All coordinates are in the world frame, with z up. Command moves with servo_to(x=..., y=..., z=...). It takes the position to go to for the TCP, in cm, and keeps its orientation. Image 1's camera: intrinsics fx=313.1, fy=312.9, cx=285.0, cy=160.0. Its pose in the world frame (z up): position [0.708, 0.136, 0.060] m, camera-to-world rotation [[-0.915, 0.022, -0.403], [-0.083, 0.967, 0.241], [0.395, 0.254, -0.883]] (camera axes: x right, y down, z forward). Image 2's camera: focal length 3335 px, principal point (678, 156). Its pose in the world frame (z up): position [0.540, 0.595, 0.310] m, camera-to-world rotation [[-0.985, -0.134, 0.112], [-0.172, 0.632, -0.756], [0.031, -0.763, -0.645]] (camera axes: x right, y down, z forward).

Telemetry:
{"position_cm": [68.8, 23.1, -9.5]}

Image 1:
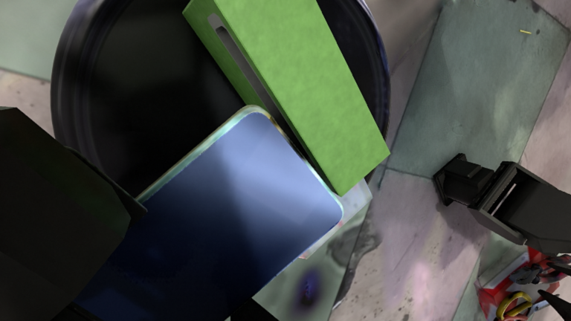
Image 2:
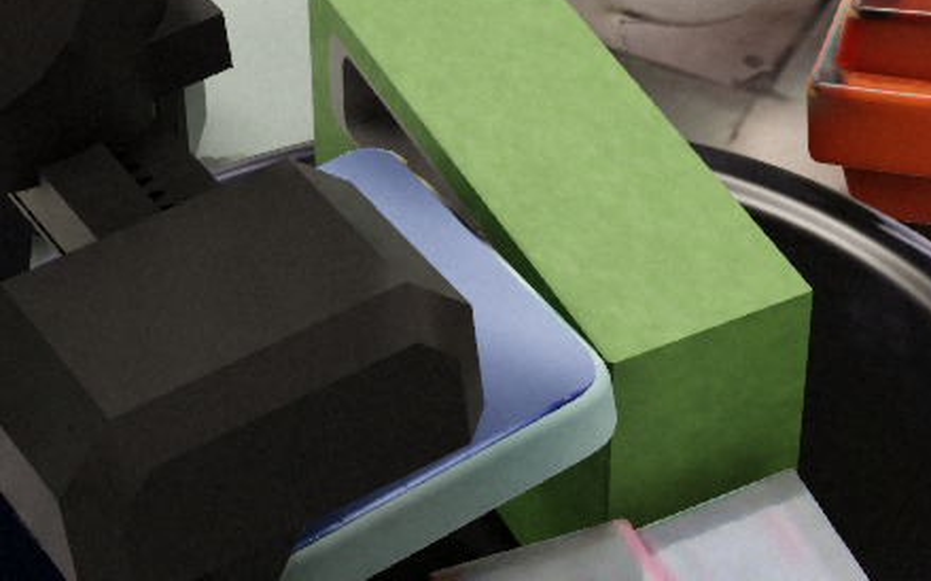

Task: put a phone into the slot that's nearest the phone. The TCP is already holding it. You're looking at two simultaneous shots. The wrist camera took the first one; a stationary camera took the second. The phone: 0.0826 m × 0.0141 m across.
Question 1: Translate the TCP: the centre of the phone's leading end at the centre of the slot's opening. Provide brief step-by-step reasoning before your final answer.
Now at [68.8, 23.1, -9.5]
Move by [1.7, -2.6, -1.4]
x: 68.8 + 1.7 = 70.5
y: 23.1 - 2.6 = 20.5
z: -9.5 - 1.4 = -10.9
=> servo_to(x=70.5, y=20.5, z=-10.9)
